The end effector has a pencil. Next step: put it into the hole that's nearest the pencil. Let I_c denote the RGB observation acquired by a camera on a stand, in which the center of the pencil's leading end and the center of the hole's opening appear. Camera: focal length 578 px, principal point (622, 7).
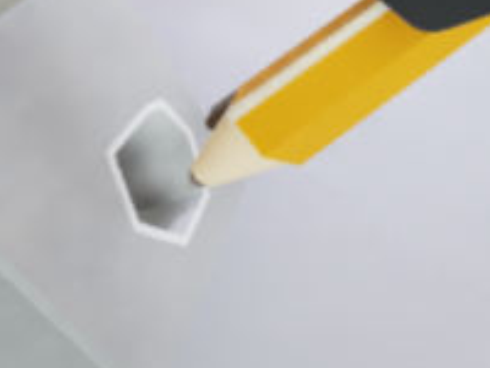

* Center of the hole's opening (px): (164, 171)
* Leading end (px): (184, 189)
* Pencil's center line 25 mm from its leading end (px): (393, 36)
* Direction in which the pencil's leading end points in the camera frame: [-0.80, 0.60, -0.08]
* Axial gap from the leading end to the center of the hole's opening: 3.9 mm
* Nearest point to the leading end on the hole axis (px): (204, 160)
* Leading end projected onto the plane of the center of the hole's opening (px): (140, 202)
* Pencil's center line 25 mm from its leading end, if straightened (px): (437, 113)

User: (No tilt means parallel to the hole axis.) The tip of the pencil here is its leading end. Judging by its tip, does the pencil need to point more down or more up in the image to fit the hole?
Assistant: up

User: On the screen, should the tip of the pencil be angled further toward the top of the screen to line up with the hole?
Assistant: Yes

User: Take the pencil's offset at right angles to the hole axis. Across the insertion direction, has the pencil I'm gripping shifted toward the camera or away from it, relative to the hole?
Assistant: It has shifted toward the camera.

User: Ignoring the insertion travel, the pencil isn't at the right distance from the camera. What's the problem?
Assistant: It's too close to the camera.

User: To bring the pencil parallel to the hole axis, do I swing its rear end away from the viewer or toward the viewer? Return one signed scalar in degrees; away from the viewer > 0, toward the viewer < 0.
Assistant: 7

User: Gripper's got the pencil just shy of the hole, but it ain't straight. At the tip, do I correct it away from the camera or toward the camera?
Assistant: Toward

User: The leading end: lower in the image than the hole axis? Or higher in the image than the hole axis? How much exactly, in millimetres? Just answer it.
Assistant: Lower, 2.3 mm

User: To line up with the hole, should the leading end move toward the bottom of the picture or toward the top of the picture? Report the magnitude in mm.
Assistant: Up, 2.3 mm
